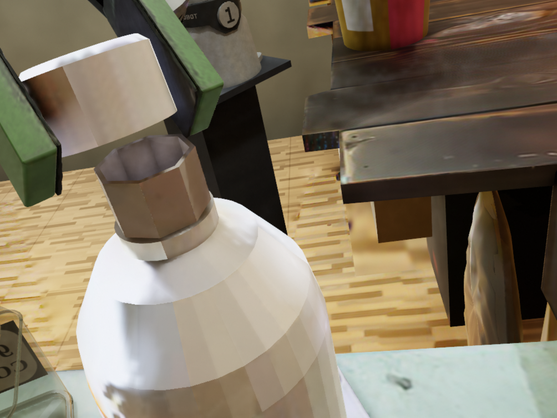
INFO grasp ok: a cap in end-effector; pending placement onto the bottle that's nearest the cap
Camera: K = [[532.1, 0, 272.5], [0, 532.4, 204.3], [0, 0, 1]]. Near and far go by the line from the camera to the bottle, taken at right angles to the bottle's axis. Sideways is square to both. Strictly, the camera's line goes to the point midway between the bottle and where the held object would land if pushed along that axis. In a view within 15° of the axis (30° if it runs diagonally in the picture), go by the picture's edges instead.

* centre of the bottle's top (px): (144, 157)
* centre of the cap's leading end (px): (115, 133)
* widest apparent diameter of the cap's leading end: 134 px
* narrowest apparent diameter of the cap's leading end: 13 px
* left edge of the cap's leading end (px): (51, 157)
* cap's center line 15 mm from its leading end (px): (90, 75)
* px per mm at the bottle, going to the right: 3.8
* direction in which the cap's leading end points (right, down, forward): [0.32, 0.90, 0.31]
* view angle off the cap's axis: 84.6°
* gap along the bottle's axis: 9.4 mm
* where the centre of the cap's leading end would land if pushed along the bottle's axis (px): (128, 165)
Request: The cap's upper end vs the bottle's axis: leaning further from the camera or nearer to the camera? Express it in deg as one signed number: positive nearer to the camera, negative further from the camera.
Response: -15.6
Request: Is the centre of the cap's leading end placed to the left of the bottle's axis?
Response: yes
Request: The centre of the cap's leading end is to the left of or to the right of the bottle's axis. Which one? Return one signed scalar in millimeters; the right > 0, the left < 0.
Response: -4.5
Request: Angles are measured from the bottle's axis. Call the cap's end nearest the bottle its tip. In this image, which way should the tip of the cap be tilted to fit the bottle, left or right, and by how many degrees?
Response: Left, 2.5 degrees
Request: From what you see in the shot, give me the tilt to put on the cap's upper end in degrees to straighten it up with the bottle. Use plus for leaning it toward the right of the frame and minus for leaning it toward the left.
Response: 2.5°
